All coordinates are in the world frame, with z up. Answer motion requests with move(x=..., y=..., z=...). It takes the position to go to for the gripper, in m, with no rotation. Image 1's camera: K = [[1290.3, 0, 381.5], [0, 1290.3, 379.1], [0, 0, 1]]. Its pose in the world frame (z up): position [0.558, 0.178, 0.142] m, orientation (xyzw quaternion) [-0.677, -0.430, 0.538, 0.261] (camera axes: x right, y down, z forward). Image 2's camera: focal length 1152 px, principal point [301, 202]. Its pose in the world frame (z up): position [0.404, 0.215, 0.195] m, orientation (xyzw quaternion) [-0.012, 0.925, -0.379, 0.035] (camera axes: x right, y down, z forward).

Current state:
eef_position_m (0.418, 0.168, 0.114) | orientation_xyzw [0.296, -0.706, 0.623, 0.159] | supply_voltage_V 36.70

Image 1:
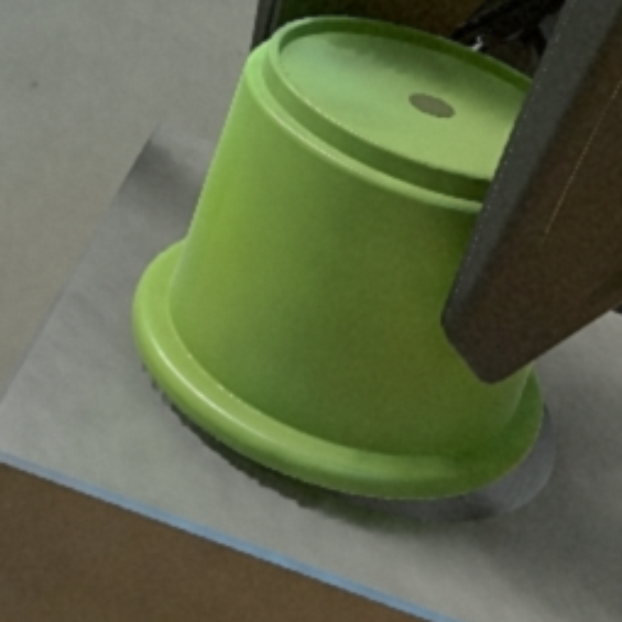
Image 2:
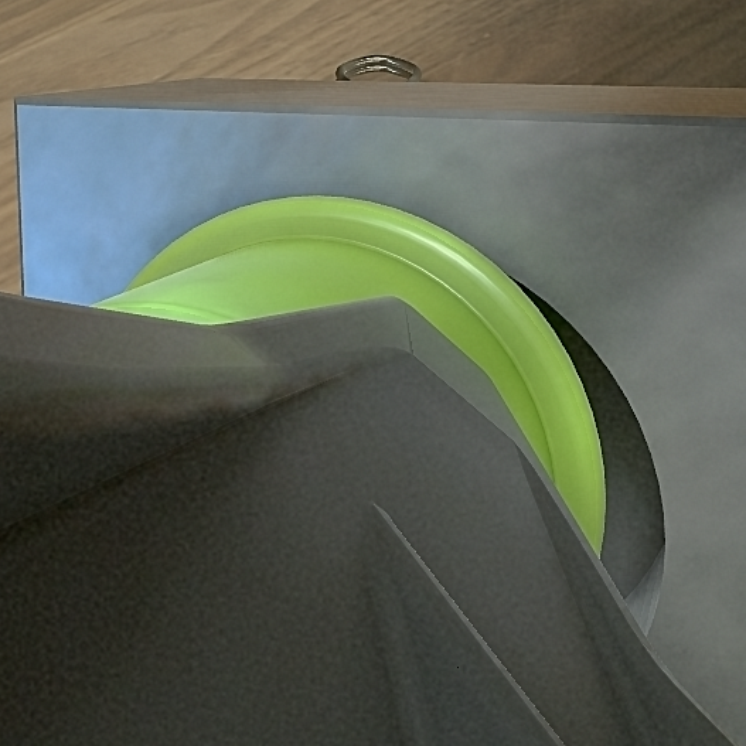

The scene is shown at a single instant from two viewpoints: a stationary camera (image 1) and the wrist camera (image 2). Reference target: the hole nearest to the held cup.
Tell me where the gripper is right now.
(0.418, 0.168, 0.114)
